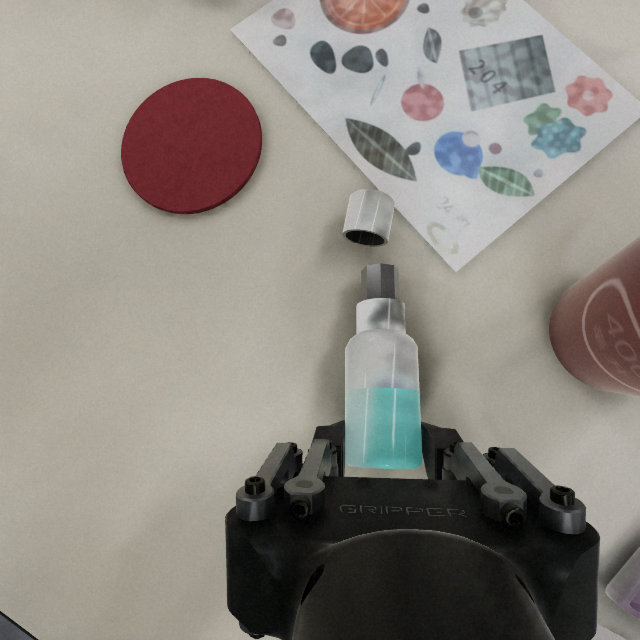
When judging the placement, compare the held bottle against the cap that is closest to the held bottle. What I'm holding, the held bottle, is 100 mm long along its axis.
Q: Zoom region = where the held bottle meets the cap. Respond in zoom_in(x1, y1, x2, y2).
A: zoom_in(290, 210, 480, 400)
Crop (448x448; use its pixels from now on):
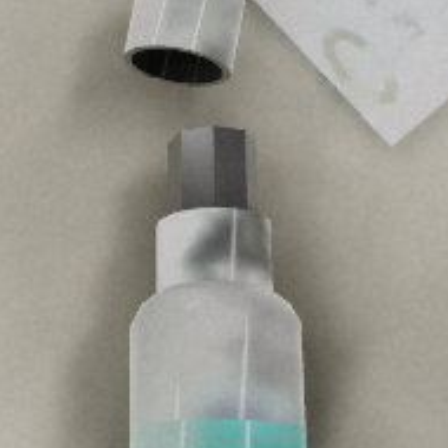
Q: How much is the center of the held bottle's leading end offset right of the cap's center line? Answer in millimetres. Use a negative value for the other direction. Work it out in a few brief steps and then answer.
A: Leading end at [211, 142], cap at [176, 66]
Gap along the axis ≈ 15.5 mm
Pushed straight in, it lands at [223, 78]
Its miss has a component of 48.3 px right
Scale that way ≈ 4.38 px/mm
Offset = 48.3 / 4.38 = 11.0 mm
Final answer: 11.0
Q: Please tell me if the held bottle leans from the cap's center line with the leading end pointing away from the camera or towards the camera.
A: away
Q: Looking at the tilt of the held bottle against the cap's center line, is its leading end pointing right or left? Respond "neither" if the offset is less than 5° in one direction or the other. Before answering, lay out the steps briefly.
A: Leading end at [211, 142]
50 mm back along its center line: [215, 359]
If it were straight, that would be at [171, 358]
The difference has a component of 42.4 px right
At about 4.63 px/mm, that's 42.4 / 4.63 = 9.2 mm
Its rear end leans asin(9.2 / 50) = 11° that way, so its leading end points left
Final answer: left
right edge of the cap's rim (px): [223, 74]
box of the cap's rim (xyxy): [130, 48, 223, 83]
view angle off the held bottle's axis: 68°
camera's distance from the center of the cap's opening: 23.5 cm
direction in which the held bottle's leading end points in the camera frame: [0.02, -0.96, 0.27]
